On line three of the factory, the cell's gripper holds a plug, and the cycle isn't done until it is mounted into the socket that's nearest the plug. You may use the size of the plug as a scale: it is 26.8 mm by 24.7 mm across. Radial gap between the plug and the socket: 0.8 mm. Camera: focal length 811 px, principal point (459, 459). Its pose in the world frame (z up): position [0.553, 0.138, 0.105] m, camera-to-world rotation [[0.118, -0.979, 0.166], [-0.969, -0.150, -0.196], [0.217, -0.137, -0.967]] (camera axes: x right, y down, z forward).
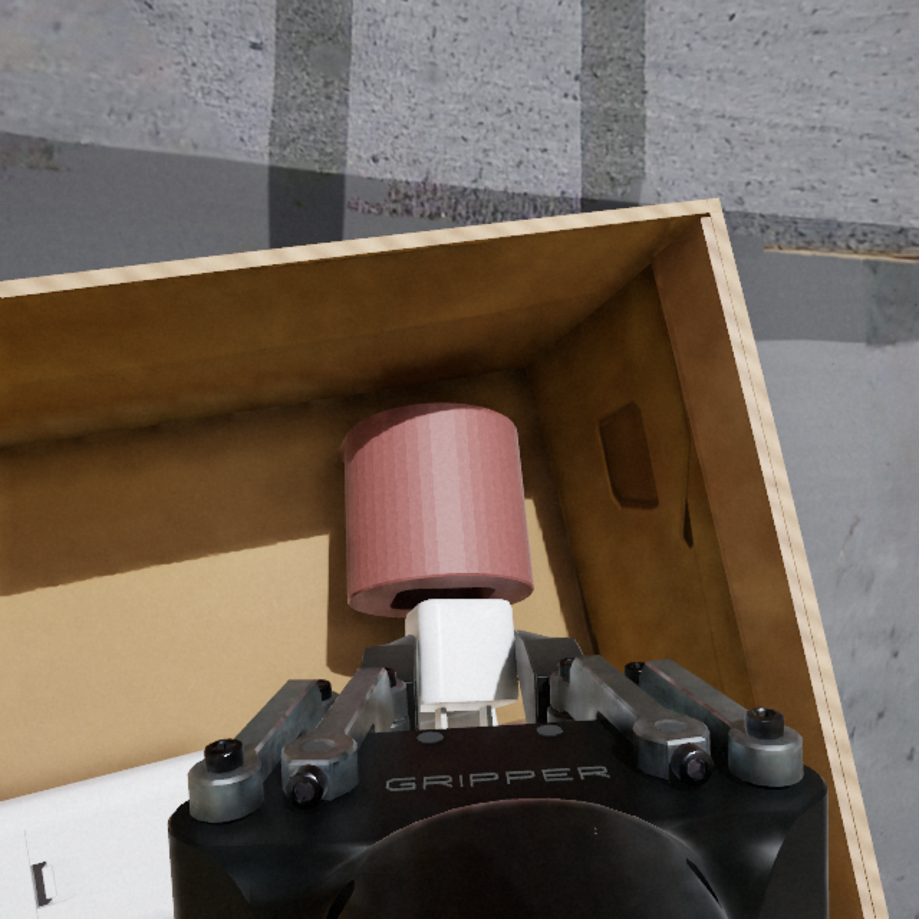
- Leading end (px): (457, 606)
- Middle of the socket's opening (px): (441, 598)
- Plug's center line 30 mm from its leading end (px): (463, 716)
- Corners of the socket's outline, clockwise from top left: (398, 589), (499, 586), (479, 607), (387, 610)
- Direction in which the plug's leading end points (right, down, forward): [-0.06, -0.93, 0.37]
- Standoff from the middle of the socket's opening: 4 mm
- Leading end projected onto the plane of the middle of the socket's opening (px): (456, 592)

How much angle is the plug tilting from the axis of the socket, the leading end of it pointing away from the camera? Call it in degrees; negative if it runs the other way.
-1

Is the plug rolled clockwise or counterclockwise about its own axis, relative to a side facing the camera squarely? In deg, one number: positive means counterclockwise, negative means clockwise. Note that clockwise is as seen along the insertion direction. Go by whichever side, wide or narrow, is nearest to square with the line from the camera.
-17

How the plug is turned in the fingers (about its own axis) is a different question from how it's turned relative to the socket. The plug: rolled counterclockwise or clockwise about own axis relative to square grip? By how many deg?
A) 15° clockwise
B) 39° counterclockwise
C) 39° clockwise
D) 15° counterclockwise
A

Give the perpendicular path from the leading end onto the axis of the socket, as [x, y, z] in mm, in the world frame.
[-2.2, 2.6, -6.9]

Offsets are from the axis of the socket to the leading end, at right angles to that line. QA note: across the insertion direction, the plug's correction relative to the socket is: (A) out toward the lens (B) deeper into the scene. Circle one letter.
B

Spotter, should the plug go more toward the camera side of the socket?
No

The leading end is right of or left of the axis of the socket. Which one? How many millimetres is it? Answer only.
Right, 4 mm

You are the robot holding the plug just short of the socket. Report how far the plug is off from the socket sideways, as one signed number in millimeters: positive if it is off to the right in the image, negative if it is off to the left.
+4 mm

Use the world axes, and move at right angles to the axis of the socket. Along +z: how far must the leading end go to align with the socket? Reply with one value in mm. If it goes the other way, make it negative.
-7

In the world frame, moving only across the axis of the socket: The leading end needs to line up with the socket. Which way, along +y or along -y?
+y

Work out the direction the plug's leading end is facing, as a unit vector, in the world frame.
[0.96, 0.13, -0.24]

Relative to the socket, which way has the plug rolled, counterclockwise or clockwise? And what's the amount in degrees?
Clockwise, 5°

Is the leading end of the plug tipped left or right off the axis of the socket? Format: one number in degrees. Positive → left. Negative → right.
-1

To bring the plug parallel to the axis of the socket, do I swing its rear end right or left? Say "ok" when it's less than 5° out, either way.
ok
